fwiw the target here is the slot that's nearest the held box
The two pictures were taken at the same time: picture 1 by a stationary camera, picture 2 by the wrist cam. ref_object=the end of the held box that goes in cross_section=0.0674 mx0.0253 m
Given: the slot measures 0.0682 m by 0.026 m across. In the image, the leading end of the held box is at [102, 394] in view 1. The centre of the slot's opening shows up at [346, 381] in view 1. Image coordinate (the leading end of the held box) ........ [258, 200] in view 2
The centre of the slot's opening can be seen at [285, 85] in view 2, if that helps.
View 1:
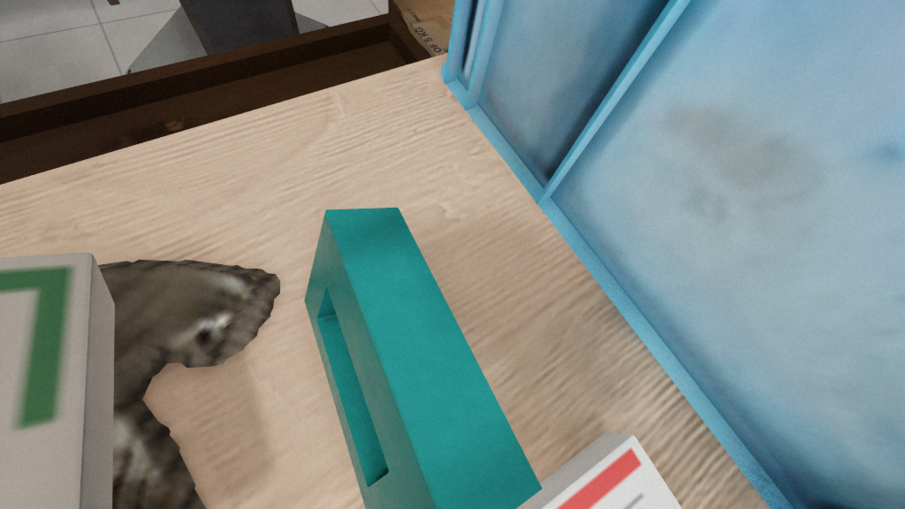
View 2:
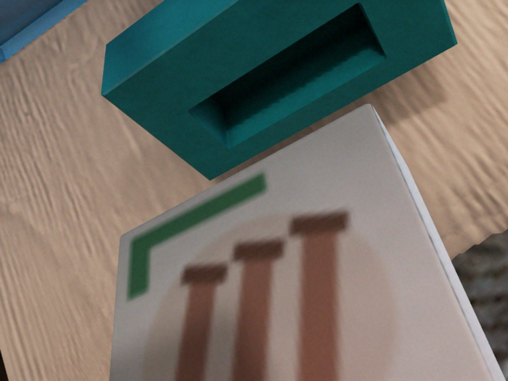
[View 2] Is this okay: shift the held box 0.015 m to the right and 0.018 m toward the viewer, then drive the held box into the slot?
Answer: Not yet. That move goes the wrong way. Move the held box 0.015 m to the right and 0.018 m away from the viewer. Then push it straight in.
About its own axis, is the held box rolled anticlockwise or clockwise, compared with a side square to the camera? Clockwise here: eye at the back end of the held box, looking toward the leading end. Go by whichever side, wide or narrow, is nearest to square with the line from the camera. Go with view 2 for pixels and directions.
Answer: anticlockwise
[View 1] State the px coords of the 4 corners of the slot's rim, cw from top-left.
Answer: [326, 285], [389, 472], [367, 488], [316, 319]
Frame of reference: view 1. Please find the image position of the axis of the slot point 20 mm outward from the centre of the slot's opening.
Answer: [287, 400]
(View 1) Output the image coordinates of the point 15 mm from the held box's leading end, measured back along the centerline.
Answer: [2, 418]
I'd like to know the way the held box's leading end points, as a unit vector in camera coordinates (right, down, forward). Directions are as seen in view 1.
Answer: [0.80, -0.10, 0.59]
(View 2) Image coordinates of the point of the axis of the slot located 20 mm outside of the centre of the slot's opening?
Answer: [296, 124]
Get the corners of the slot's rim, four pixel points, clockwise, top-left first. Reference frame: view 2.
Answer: [186, 111], [359, 1], [387, 58], [228, 149]
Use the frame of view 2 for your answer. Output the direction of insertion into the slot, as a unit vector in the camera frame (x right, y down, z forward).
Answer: [-0.14, -0.77, 0.62]
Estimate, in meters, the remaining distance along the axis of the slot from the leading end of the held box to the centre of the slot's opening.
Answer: 0.060 m
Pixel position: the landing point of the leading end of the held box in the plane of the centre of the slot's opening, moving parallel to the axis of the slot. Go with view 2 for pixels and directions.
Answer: [230, 53]
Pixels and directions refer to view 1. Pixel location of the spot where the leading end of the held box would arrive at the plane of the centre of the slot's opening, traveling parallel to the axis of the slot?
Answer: [353, 333]
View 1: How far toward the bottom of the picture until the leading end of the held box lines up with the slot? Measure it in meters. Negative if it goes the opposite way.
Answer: 0.015
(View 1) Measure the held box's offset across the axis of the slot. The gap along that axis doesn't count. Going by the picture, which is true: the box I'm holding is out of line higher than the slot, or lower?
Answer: higher
